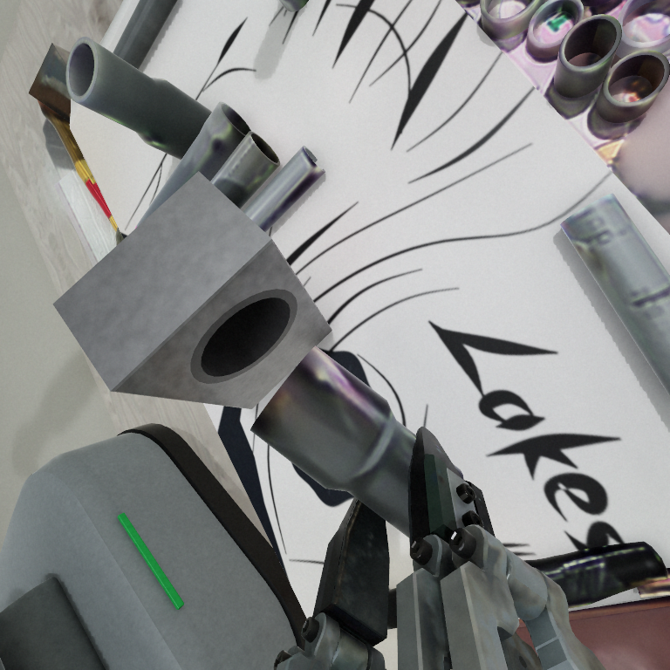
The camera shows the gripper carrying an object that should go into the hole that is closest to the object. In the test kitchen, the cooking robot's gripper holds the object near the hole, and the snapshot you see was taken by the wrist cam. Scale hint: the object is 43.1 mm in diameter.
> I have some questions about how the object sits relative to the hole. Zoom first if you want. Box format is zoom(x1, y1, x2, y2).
zoom(100, 250, 510, 660)
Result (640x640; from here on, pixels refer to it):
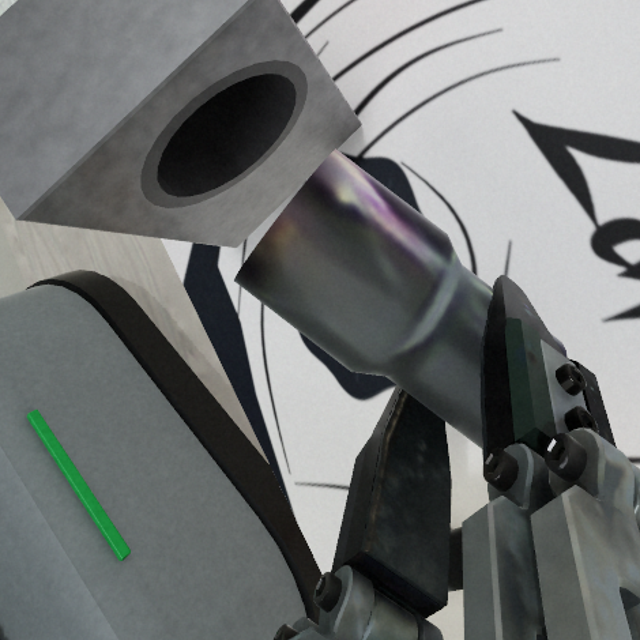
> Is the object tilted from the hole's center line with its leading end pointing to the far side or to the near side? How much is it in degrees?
15° to the near side
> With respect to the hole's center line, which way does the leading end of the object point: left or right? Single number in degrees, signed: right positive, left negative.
-10
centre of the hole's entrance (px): (232, 137)
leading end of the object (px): (287, 213)
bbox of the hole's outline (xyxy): [157, 74, 296, 196]
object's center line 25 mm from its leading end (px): (361, 270)
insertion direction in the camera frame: [-0.68, -0.66, 0.31]
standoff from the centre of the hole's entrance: 27.8 mm
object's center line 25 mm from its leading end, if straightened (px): (349, 283)
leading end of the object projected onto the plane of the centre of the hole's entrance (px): (225, 143)
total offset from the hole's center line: 2.5 mm
